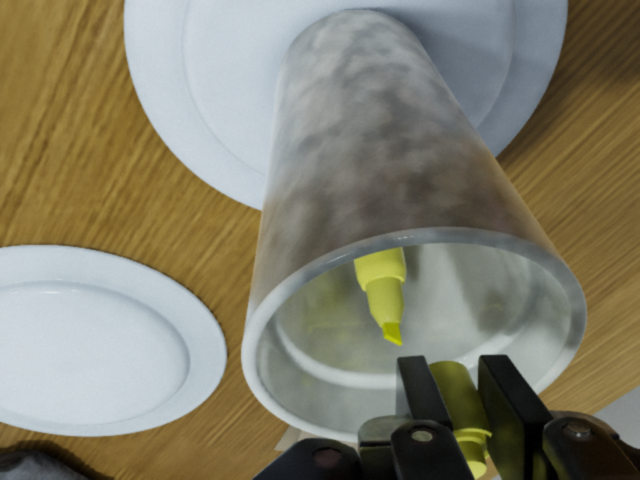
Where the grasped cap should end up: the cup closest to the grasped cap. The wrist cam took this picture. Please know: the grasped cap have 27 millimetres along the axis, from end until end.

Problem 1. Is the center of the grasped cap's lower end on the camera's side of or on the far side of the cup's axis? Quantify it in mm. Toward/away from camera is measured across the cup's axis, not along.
8 mm to the far side

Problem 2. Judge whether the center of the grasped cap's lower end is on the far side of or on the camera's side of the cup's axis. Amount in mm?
8 mm to the far side

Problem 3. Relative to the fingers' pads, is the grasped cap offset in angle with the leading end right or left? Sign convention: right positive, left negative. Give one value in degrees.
-4

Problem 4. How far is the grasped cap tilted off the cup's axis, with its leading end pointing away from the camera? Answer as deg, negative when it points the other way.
1
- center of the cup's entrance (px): (413, 357)
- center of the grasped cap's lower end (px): (440, 378)
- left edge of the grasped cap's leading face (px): (412, 384)
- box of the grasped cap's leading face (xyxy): [411, 359, 468, 395]
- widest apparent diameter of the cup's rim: 319 px
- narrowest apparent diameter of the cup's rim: 188 px
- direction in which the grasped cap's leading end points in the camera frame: [-0.09, -0.66, 0.75]
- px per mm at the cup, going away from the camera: 2.3
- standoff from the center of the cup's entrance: 2 mm
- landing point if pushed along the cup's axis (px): (438, 370)
